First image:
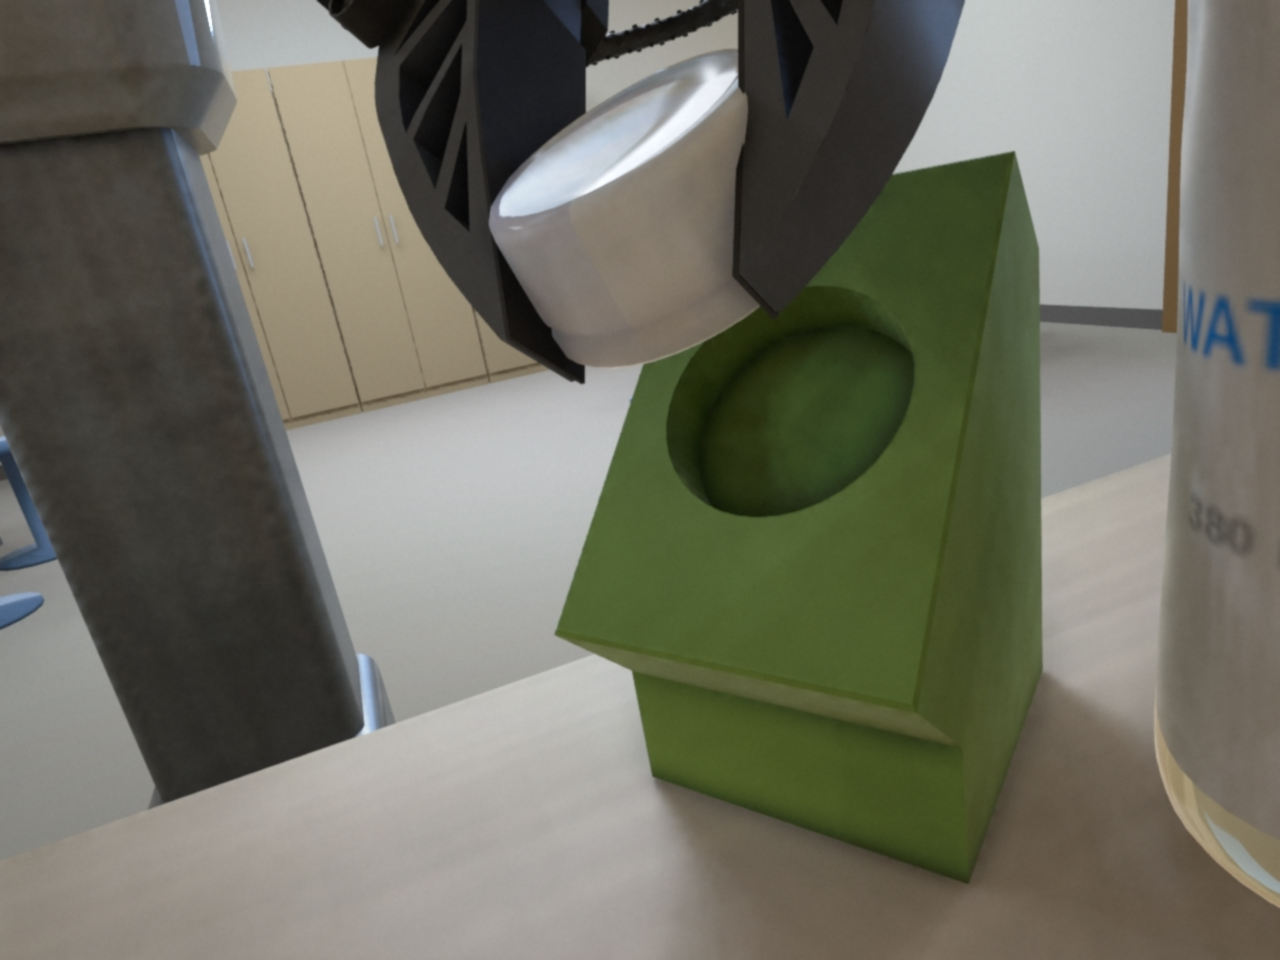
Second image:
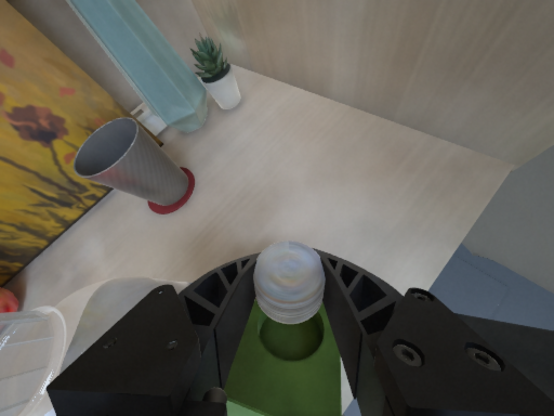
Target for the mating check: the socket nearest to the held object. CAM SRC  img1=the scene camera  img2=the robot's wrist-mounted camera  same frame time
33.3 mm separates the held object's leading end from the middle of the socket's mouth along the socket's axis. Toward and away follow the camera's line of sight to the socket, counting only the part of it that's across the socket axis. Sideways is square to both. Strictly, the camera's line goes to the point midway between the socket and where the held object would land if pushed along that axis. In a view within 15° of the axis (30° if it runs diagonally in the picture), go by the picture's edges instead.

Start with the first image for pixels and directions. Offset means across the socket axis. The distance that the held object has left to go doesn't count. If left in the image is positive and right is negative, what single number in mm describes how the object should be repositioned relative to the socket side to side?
+0.7 mm

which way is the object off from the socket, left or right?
right

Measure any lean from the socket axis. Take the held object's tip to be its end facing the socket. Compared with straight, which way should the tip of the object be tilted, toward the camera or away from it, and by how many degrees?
Away from the camera, 15°

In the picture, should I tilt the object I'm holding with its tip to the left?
No

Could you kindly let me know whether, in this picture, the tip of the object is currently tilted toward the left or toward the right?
The tip is tilted toward the left.
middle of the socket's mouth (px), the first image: (779, 395)
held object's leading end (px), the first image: (687, 270)
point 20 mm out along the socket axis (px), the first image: (727, 329)
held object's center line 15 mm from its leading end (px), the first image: (634, 174)
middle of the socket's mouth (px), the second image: (290, 323)
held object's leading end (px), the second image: (289, 286)
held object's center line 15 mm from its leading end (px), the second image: (289, 273)
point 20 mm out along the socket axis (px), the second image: (290, 301)
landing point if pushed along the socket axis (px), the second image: (289, 324)
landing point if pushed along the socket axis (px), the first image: (782, 392)

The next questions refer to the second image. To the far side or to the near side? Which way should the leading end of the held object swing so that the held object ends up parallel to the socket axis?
near side

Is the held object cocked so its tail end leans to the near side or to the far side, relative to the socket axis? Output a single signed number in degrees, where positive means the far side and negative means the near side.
-17
